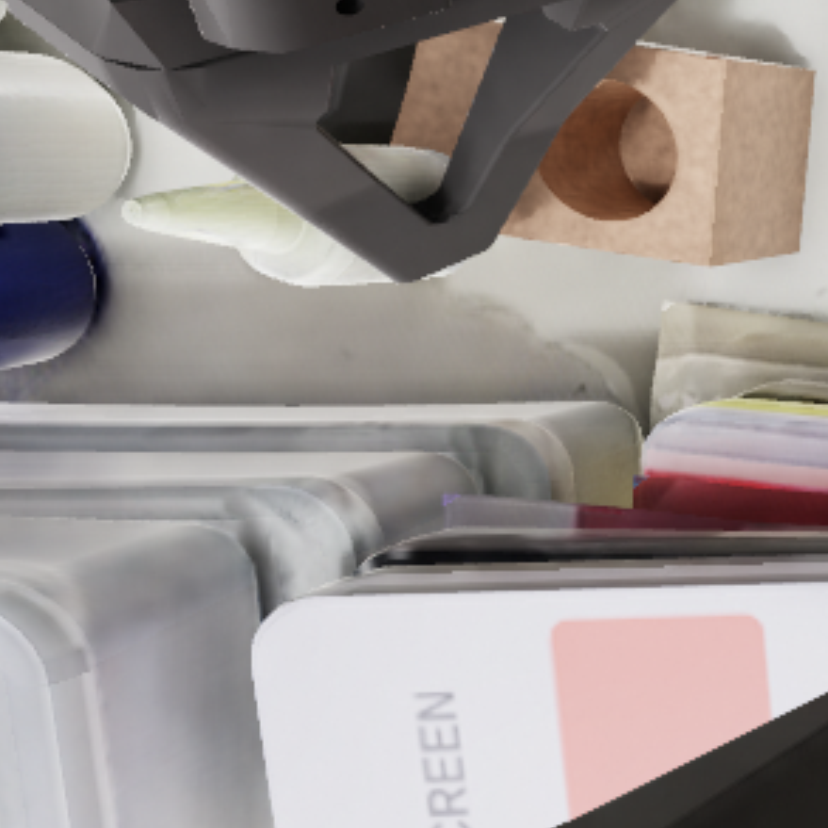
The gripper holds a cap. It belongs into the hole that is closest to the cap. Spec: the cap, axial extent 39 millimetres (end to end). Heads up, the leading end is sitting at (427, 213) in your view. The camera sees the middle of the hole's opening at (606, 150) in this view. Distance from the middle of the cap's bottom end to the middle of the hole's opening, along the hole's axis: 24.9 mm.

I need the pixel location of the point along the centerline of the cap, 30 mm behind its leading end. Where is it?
(215, 217)
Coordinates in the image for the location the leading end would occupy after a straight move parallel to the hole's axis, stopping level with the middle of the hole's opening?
(539, 206)
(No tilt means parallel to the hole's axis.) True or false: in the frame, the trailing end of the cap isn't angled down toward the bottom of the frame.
True
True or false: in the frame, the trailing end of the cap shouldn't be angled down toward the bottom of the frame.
False
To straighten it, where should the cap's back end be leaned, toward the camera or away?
It should be leaned toward the camera.
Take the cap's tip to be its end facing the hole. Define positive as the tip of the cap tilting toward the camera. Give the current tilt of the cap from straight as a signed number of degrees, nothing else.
10
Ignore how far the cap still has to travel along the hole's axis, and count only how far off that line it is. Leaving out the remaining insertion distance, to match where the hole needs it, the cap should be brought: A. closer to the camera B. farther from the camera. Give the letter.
A
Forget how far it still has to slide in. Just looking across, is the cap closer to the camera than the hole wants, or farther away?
farther away
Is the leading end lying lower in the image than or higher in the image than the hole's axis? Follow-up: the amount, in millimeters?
lower, 10.5 mm
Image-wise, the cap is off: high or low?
Low
